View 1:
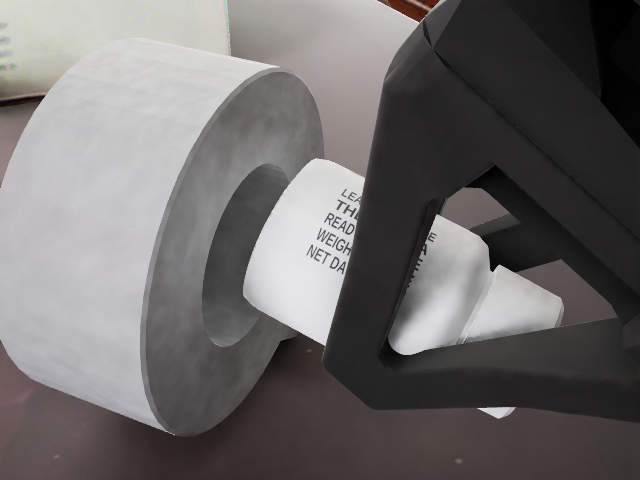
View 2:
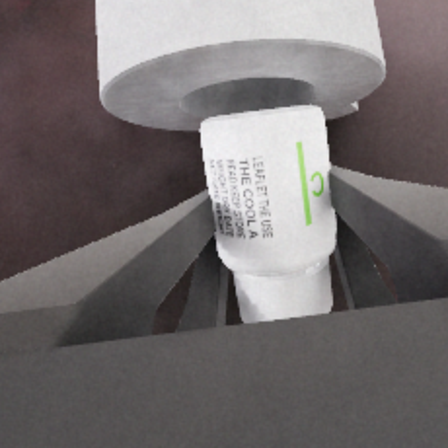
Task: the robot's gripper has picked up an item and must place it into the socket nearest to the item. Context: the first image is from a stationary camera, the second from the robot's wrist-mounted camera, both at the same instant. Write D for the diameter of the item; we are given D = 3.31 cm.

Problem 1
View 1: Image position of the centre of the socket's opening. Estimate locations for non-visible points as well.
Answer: [250, 255]
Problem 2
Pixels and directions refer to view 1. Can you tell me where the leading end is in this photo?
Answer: [279, 227]
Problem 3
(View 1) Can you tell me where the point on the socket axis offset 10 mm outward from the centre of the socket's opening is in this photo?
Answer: [294, 268]
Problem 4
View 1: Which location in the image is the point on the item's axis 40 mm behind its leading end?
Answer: [458, 320]
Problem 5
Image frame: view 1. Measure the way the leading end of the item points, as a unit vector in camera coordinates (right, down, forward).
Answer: [-0.88, -0.46, 0.15]
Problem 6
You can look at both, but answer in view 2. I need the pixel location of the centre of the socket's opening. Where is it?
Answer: [249, 101]
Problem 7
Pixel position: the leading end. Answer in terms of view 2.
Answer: [260, 111]
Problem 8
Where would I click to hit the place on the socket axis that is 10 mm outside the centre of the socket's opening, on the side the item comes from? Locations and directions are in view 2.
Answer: [253, 135]
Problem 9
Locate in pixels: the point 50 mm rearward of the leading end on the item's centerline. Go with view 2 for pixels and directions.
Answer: [284, 288]
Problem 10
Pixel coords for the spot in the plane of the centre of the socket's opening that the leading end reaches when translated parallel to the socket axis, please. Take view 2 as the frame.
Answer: [258, 92]
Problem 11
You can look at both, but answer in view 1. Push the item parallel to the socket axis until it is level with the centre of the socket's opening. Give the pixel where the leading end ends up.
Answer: [257, 220]
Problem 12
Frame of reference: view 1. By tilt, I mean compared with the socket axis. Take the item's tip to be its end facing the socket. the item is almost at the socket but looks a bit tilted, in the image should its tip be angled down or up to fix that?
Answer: its tip should be angled down.
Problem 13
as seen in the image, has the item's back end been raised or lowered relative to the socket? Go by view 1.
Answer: it's been lowered.
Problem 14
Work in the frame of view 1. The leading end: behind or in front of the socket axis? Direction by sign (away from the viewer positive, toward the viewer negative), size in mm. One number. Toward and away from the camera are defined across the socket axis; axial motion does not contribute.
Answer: -2
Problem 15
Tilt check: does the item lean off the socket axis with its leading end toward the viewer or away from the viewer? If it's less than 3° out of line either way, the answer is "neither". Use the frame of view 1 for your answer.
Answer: Toward
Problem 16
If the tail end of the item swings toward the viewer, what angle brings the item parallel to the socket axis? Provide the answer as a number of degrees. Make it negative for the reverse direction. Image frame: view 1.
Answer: +10
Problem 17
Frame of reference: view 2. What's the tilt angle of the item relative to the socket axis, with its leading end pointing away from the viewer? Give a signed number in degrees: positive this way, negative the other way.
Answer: -15
